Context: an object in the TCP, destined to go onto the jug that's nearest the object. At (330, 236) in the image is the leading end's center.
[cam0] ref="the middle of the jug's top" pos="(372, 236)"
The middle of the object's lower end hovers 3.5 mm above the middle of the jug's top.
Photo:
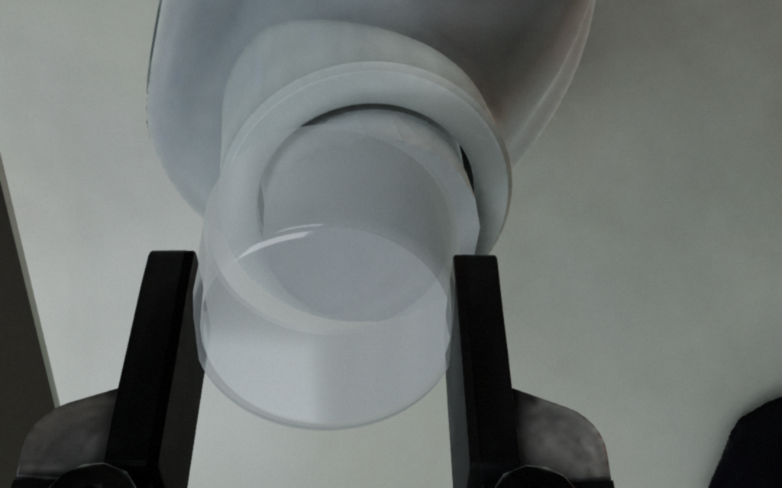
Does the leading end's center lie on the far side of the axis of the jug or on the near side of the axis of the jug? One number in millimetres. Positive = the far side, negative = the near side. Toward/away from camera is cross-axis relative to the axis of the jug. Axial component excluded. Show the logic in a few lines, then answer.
Leading end at (330, 236), jug at (372, 236)
Gap along the axis ≈ 3.5 mm
Pushed straight on, it lands at (330, 226)
Its miss has a component of 13.9 px to the near side
Scale that way ≈ 4.63 px/mm
Offset = 13.9 / 4.63 = 3.0 mm
Final answer: -3.0
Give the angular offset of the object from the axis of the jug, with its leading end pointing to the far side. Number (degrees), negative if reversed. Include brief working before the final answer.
Leading end at (330, 236)
20 mm back along its center line: (326, 309)
If it were straight, that would be at (334, 303)
The difference has a component of 5.4 px to the far side
At about 4.99 px/mm, that's 5.4 / 4.99 = 1.1 mm
Its tail end leans asin(1.1 / 20) = 3° that way, so its leading end points to the near side
Final answer: -3
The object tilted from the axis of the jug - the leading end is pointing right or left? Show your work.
Leading end at (330, 236)
20 mm back along its center line: (326, 309)
If it were straight, that would be at (334, 303)
The difference has a component of 8.7 px left
At about 6.23 px/mm, that's 8.7 / 6.23 = 1.4 mm
Its tail end leans asin(1.4 / 20) = 4° that way, so its leading end points right
Final answer: Right
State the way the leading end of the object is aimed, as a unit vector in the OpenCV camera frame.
[-0.02, -0.59, 0.81]
